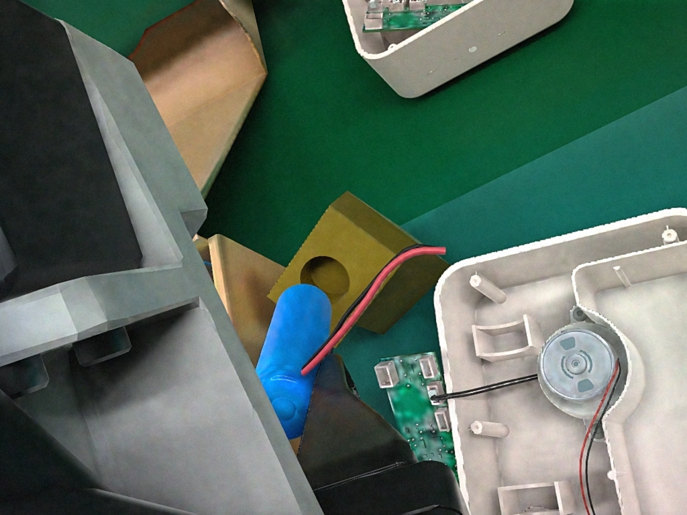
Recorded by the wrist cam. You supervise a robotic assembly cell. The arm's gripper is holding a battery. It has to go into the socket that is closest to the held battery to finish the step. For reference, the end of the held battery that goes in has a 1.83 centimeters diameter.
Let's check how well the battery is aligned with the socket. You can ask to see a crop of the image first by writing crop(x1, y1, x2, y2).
crop(100, 180, 370, 450)
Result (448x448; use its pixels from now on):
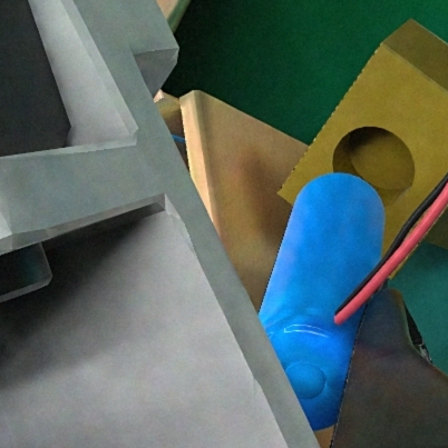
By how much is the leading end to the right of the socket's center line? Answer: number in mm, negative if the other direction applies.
1.6
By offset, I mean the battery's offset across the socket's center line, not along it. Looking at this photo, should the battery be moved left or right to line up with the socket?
It should be moved left.
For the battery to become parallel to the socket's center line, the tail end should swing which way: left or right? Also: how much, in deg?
left, 13.8°
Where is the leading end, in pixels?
(339, 214)
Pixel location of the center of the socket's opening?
(373, 167)
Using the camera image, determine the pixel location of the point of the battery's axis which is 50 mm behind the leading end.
(314, 331)
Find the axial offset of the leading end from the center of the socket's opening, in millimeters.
28.8 mm
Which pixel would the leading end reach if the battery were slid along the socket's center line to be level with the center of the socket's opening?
(380, 166)
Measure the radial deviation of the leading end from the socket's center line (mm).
1.6 mm
